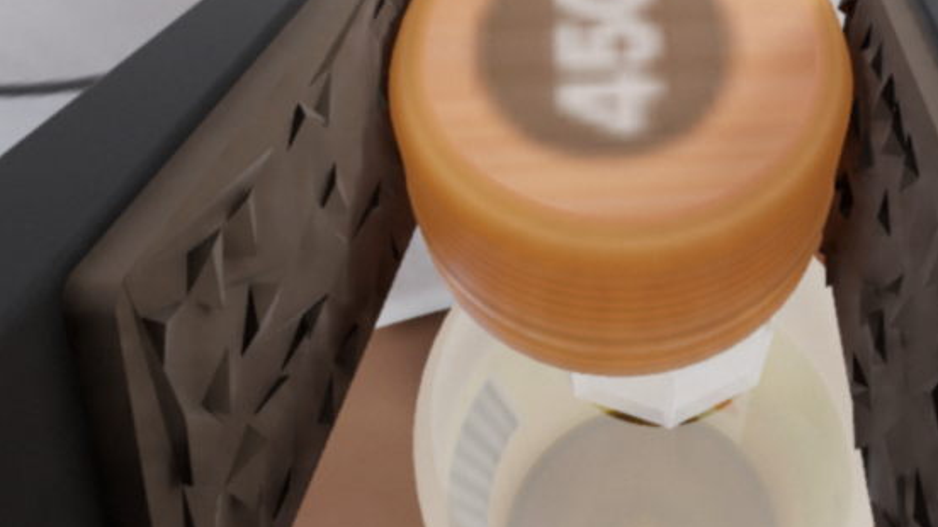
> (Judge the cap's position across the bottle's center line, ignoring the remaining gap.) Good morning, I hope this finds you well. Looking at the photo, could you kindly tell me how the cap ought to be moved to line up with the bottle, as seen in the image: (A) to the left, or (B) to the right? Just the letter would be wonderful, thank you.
B

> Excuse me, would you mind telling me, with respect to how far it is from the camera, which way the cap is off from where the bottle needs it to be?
Too near the camera

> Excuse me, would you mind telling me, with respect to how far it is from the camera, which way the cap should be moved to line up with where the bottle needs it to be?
Farther from the camera
